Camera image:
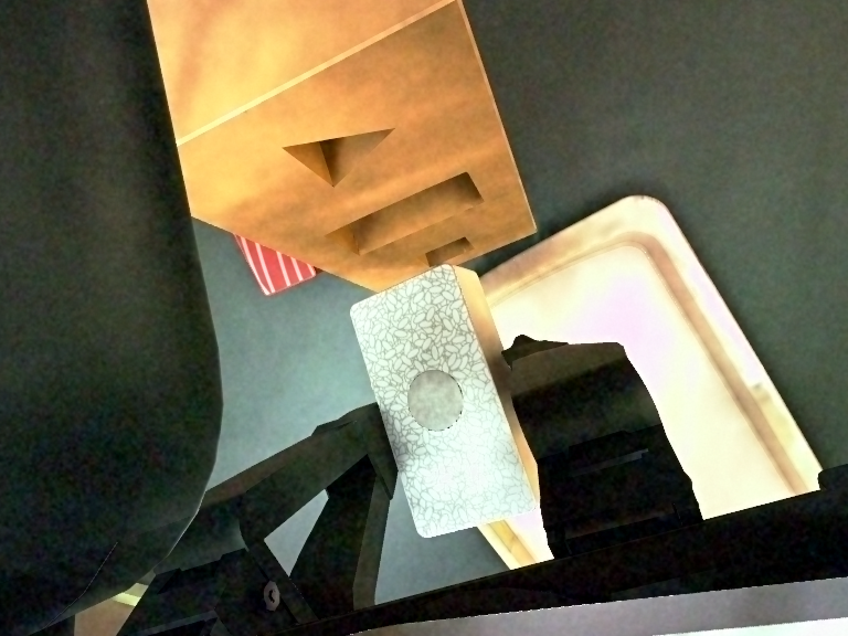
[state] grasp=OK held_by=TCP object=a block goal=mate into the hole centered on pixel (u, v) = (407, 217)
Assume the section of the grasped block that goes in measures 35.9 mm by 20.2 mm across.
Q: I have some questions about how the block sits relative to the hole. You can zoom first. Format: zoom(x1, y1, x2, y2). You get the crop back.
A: zoom(80, 100, 580, 600)
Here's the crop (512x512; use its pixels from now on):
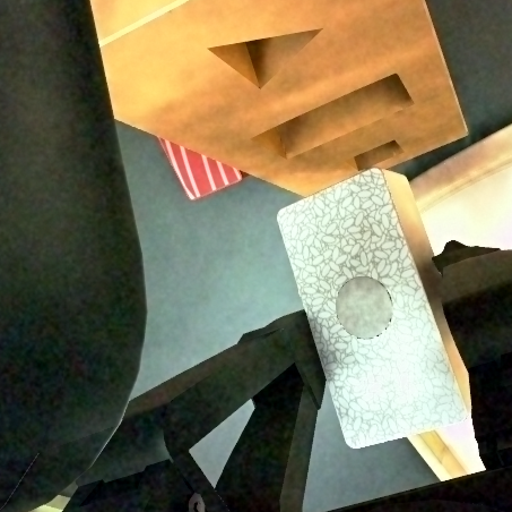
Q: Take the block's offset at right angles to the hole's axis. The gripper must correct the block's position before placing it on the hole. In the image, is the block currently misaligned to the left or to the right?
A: To the left
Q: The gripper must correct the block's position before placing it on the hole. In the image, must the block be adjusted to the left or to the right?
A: To the right
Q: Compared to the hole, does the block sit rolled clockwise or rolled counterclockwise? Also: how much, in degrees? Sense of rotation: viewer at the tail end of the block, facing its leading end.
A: Counterclockwise, 10°
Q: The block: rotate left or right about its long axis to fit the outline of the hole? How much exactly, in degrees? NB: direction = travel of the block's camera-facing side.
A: Right, 10°
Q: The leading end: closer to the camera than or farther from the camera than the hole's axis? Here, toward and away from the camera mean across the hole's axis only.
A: Farther
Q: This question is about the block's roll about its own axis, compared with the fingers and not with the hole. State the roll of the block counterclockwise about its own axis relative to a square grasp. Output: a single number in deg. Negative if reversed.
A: 9
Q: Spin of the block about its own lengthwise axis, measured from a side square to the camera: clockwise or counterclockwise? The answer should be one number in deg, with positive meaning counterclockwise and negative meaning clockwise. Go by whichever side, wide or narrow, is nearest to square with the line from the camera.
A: 23
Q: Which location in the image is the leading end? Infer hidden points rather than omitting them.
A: [339, 190]
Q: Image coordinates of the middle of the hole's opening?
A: [335, 120]
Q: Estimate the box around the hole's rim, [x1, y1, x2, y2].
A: [248, 71, 414, 159]
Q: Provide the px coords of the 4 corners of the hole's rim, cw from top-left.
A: [248, 138], [396, 71], [414, 104], [286, 159]
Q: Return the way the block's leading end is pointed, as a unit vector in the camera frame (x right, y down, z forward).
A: [-0.31, -0.93, 0.18]
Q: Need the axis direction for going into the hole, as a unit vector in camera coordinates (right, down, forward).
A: [-0.32, -0.93, 0.19]
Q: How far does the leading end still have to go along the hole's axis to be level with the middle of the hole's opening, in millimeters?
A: 15 mm
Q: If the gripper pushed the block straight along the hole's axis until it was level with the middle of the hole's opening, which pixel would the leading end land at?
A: [324, 144]
